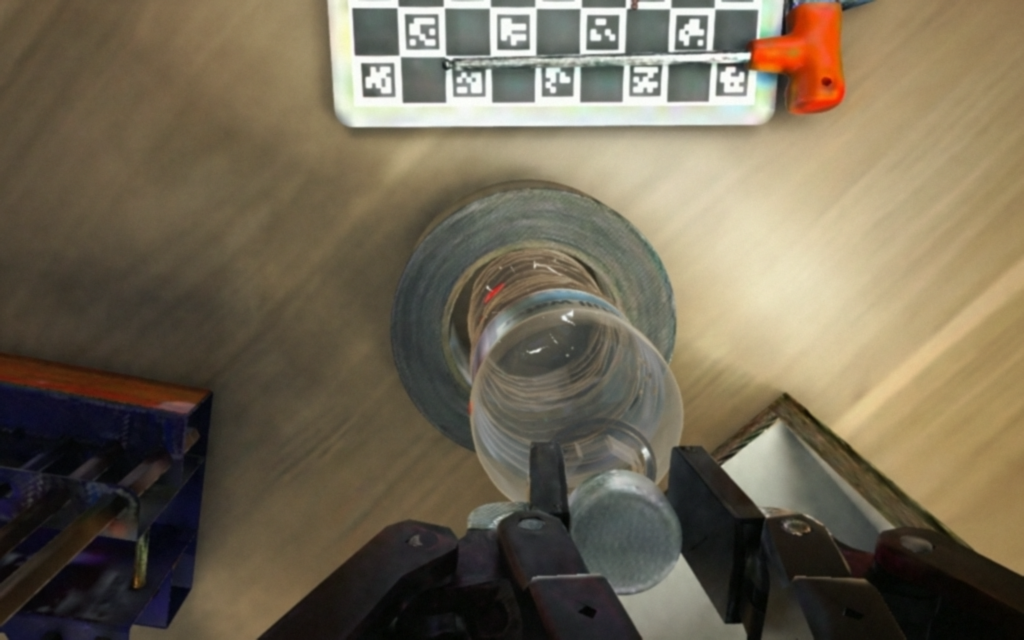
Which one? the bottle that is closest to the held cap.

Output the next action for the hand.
Move the held cap 6.2 mm to the near side. Then slide it straight on.
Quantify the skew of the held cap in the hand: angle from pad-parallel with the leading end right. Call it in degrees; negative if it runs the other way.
-1
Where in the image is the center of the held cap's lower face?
(616, 522)
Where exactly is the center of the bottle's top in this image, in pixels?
(603, 489)
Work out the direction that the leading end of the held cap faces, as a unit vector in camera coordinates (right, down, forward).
[-0.05, -0.22, 0.97]
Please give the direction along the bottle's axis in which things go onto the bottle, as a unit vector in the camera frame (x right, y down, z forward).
[-0.05, -0.26, 0.97]
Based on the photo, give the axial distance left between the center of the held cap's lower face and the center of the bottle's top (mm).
5.1
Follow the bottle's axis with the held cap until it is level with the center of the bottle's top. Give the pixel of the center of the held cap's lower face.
(612, 510)
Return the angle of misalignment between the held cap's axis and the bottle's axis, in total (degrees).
2
